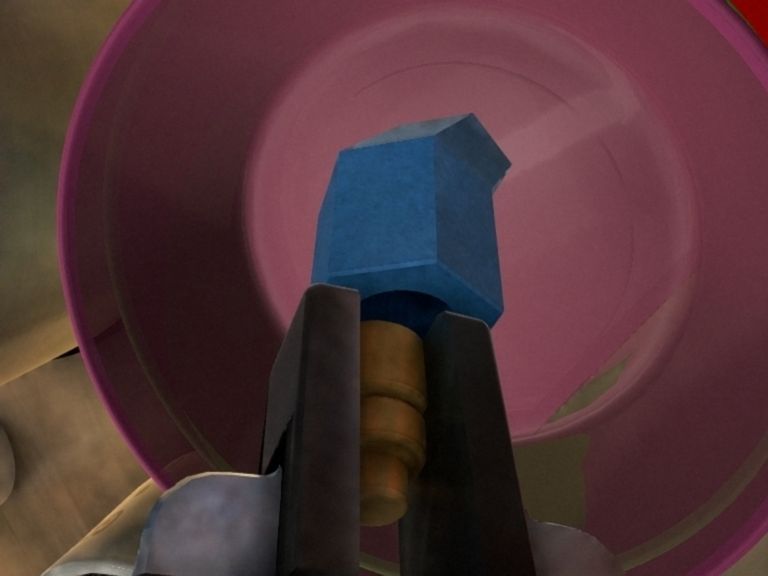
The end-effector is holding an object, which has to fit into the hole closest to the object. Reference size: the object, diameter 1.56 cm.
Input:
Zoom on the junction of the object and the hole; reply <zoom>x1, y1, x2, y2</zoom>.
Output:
<zoom>180, 156, 600, 576</zoom>
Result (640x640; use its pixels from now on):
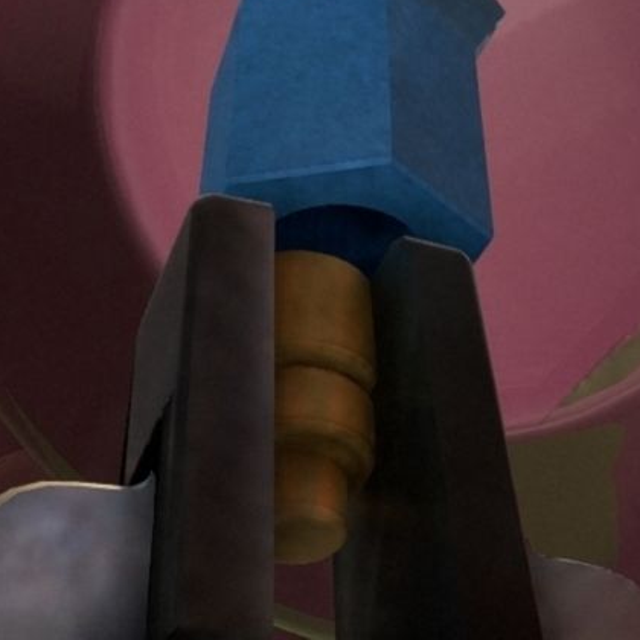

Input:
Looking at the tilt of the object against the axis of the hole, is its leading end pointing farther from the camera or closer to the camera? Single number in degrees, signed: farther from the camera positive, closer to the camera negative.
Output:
8

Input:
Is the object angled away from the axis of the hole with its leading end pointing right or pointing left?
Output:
Left

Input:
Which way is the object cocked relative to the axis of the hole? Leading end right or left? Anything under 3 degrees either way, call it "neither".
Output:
neither

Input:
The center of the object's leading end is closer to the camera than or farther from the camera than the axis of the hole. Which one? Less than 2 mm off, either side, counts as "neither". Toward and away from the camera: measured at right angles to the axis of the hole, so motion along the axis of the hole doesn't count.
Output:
neither

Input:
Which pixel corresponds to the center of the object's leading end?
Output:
(295, 305)

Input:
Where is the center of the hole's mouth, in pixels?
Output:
(337, 258)

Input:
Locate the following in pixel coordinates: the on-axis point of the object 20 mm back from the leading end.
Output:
(294, 493)

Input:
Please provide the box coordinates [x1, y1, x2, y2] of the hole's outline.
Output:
[253, 204, 423, 306]

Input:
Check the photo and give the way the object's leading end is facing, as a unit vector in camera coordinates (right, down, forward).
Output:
[-0.01, -0.68, 0.73]

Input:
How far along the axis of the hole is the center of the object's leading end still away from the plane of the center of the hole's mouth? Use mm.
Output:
5.5 mm

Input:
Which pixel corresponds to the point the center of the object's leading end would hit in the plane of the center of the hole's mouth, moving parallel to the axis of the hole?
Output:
(297, 257)

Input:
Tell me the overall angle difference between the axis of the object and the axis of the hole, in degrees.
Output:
8 degrees
